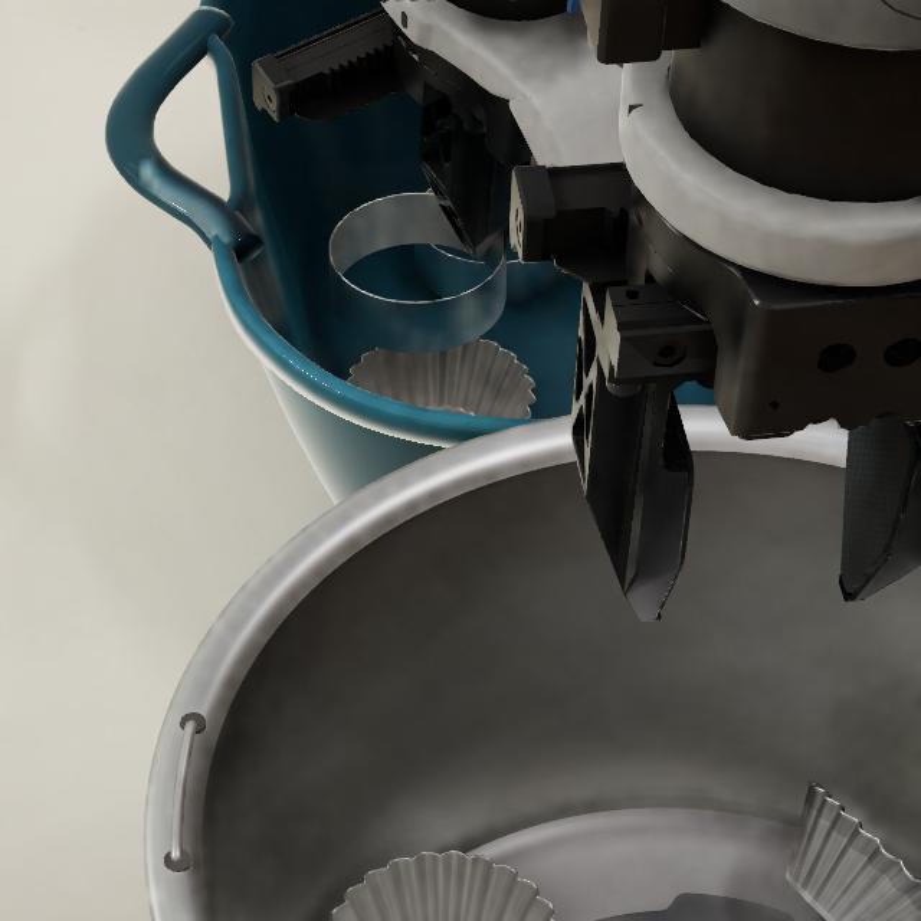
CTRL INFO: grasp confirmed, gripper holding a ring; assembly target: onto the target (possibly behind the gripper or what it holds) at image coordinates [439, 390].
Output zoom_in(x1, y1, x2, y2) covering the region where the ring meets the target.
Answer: zoom_in(160, 180, 610, 630)
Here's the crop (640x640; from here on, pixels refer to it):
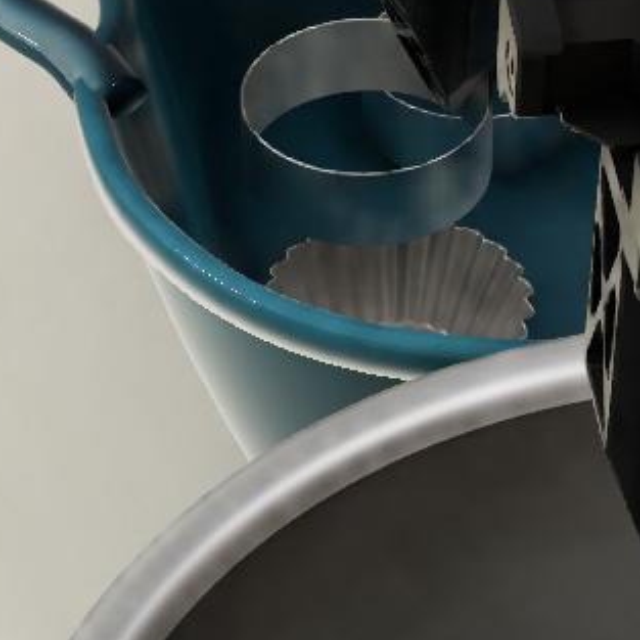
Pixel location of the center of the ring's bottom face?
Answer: (367, 165)
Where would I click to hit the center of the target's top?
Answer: (397, 299)
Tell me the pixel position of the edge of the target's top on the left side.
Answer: (257, 300)
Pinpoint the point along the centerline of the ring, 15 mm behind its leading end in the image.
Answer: (366, 103)
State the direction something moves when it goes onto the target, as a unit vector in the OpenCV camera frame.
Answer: [-0.01, 0.73, 0.68]
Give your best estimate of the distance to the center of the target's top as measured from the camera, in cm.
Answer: 65.4 cm
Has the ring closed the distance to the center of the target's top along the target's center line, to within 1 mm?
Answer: no
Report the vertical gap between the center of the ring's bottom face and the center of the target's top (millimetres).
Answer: 29.7 mm
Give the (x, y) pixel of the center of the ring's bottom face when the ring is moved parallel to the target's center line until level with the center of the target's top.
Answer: (368, 283)
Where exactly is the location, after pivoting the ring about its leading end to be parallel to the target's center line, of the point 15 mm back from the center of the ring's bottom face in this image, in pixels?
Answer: (367, 103)
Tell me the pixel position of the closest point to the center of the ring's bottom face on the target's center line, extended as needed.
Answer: (397, 181)
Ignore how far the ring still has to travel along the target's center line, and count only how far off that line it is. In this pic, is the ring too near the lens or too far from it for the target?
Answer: Too far
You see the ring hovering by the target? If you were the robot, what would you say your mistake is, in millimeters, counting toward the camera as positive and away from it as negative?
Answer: -4.8 mm
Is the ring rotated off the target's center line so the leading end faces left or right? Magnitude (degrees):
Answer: right, 0.8°
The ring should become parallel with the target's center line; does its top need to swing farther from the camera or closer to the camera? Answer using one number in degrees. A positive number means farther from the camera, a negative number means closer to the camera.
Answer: 0.7
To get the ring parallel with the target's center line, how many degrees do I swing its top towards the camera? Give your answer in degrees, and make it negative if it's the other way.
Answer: -0.7
